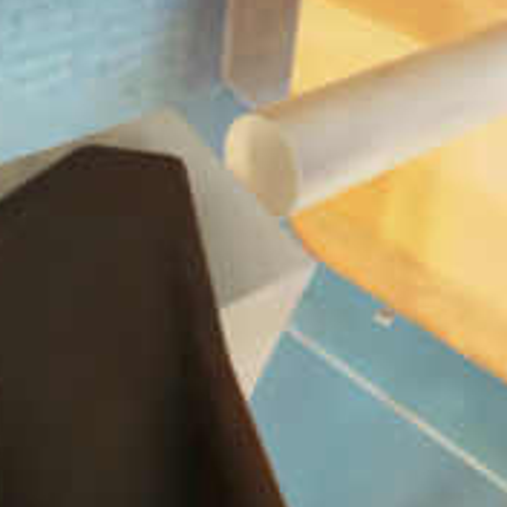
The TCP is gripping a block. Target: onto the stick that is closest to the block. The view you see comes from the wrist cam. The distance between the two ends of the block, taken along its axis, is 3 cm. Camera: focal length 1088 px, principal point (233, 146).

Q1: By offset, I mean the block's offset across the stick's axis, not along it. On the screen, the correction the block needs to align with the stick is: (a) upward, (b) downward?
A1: (a) upward
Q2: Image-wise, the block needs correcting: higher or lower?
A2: Higher
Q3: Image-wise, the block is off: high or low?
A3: Low
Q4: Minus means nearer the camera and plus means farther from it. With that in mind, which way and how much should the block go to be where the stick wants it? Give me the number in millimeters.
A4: +2 mm
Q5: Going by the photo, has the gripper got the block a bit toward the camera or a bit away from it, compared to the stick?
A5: A bit toward the camera, 2 mm.
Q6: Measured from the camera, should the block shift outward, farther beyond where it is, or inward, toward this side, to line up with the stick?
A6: Outward
